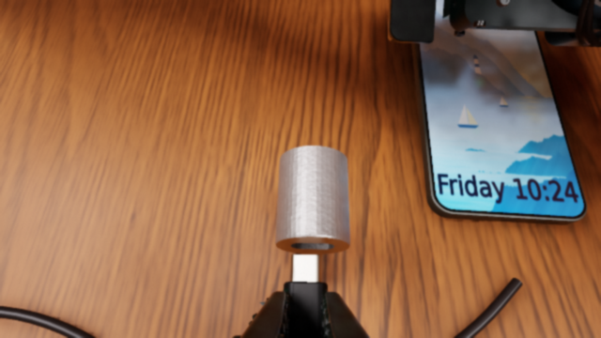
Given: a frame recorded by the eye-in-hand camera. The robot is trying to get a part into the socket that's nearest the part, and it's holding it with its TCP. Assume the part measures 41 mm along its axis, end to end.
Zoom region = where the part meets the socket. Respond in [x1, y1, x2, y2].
[230, 188, 380, 338]
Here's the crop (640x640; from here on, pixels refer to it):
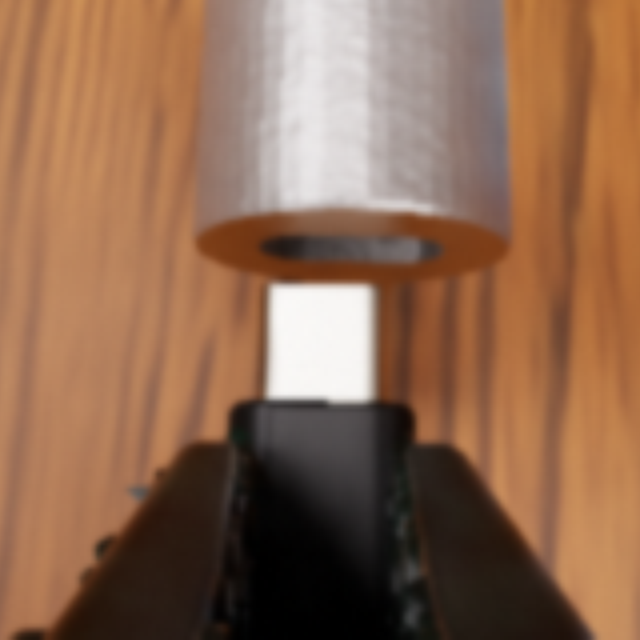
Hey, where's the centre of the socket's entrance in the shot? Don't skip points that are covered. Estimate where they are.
(351, 249)
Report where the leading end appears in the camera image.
(323, 287)
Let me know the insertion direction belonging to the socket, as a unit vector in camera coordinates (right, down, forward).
[0.02, -0.90, 0.43]
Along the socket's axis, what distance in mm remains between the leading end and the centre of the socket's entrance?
3 mm
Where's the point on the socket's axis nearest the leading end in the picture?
(351, 298)
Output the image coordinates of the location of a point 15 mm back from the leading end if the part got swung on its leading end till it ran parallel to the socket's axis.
(319, 530)
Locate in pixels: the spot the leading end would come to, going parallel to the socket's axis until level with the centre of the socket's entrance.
(324, 236)
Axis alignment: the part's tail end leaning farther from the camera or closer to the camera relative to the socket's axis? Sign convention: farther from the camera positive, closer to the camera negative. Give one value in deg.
1.7
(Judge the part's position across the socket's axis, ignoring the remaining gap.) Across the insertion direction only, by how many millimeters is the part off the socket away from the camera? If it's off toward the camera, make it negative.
-3 mm
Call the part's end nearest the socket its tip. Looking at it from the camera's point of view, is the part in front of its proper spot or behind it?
front
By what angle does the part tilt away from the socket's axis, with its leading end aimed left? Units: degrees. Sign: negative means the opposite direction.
0.4
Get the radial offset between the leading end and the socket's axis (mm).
4
